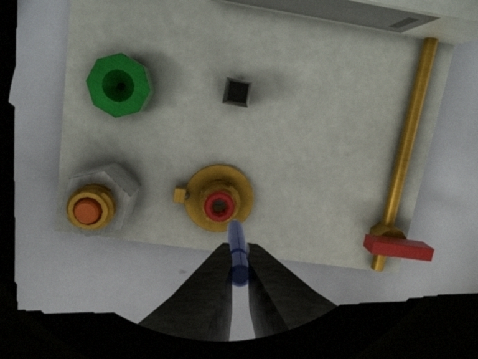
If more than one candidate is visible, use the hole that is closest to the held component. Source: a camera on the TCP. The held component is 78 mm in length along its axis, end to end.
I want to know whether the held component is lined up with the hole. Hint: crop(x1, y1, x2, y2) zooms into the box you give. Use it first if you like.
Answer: crop(180, 170, 280, 270)
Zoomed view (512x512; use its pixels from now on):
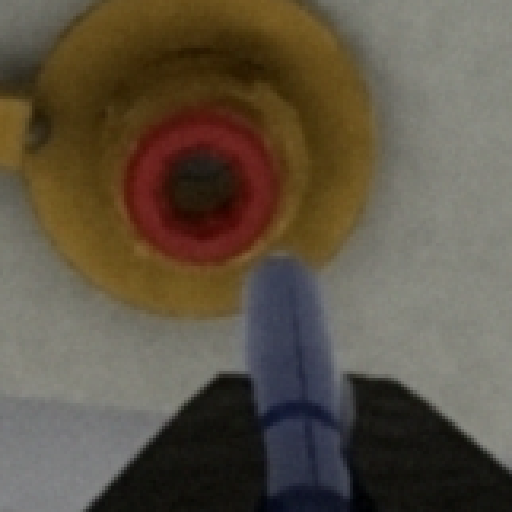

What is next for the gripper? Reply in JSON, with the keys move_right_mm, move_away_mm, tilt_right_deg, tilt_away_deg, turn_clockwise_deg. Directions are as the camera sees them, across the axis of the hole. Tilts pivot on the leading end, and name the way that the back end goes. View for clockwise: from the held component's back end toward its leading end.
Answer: {"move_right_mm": -7.4, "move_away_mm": -1.7, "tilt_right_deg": 1, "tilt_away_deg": 5, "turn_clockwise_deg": 0}

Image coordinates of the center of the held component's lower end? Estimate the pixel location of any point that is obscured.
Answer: (279, 268)

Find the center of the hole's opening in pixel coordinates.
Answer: (201, 192)

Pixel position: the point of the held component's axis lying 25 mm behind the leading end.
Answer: (285, 332)

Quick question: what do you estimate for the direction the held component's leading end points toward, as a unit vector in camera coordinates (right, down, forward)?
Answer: [-0.04, -0.12, 0.99]

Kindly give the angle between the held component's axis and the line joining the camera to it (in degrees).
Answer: 13°

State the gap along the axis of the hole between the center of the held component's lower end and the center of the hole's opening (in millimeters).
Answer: 25.6 mm

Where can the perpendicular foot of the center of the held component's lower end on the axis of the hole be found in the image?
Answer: (205, 260)

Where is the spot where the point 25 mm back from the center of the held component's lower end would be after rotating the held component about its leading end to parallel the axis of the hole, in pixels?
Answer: (293, 353)

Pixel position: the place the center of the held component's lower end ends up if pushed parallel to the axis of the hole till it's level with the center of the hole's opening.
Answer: (268, 199)
